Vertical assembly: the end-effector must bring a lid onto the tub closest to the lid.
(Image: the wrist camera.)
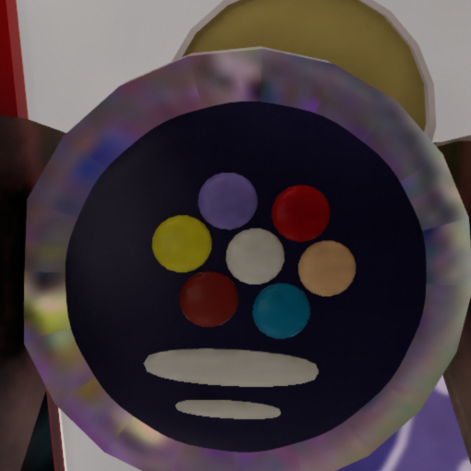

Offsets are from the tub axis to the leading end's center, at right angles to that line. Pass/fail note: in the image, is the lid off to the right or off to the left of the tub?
Off to the left
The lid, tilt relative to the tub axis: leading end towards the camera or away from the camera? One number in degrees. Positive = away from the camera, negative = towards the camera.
2.0
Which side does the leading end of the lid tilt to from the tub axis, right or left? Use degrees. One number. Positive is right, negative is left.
-0.6
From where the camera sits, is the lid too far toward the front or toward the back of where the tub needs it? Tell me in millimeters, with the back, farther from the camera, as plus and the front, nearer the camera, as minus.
+7.9 mm
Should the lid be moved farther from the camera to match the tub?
No
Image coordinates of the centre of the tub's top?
[299, 119]
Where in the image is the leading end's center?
[247, 259]
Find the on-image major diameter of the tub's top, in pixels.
179 px
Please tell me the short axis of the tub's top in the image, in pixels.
174 px
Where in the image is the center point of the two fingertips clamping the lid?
[247, 133]
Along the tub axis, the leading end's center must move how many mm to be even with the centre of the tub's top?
Can't tell exactly from nearly end-on: about 20 to 31 mm. A look from the side would settle it.
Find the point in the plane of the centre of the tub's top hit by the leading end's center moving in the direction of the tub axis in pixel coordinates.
[243, 182]
